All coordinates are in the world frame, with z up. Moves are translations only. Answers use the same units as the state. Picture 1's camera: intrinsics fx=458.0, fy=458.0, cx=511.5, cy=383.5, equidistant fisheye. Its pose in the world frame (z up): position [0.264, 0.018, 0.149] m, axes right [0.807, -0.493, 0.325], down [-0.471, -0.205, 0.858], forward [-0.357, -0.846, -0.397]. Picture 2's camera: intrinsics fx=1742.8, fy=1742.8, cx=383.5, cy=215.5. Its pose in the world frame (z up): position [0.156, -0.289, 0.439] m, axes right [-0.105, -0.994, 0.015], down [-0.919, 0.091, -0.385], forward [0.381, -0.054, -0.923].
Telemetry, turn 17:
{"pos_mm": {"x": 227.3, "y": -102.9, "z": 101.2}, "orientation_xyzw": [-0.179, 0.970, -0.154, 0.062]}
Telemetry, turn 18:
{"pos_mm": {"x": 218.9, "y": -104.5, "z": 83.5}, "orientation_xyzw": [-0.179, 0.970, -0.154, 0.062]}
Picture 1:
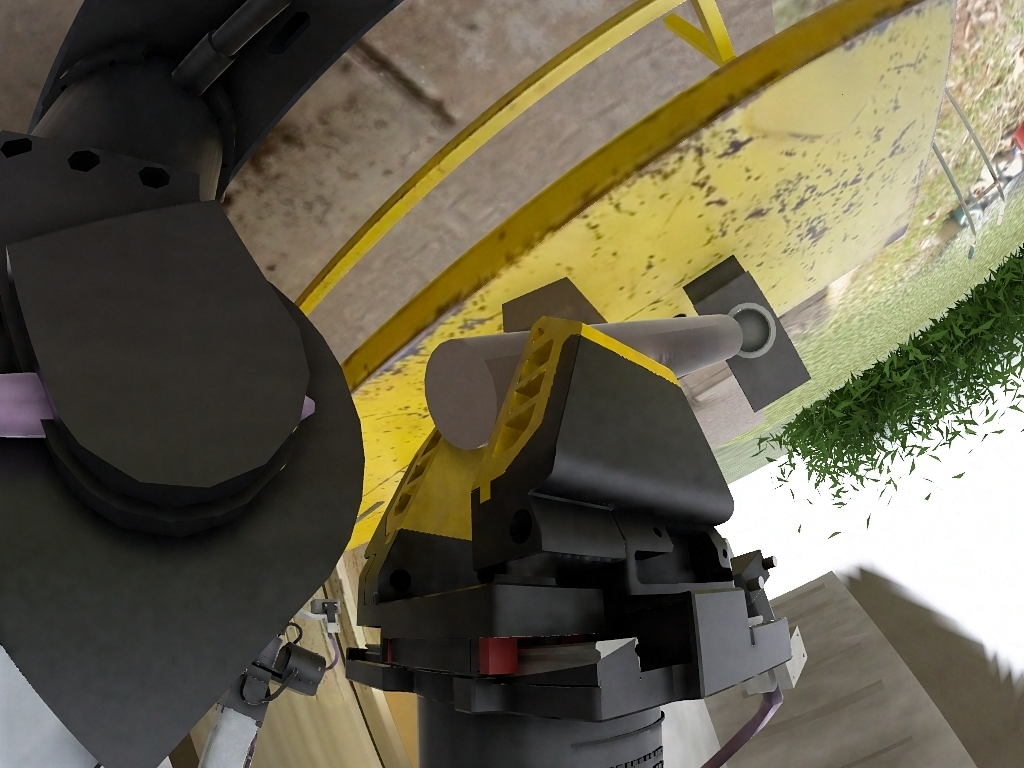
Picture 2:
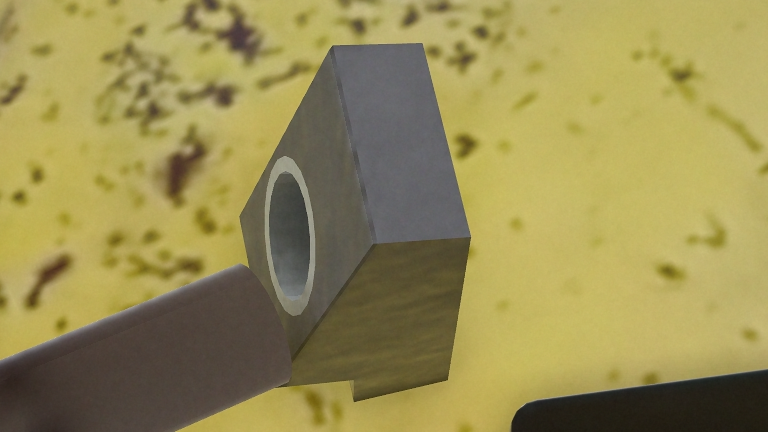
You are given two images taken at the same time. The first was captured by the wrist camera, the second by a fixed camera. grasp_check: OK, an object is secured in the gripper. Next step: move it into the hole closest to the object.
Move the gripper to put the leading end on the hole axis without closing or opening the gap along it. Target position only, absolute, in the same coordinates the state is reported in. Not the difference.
{"x": 237.9, "y": -104.4, "z": 89.3}
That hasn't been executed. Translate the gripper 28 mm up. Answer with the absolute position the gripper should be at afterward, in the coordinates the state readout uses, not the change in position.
{"x": 218.9, "y": -104.5, "z": 111.5}
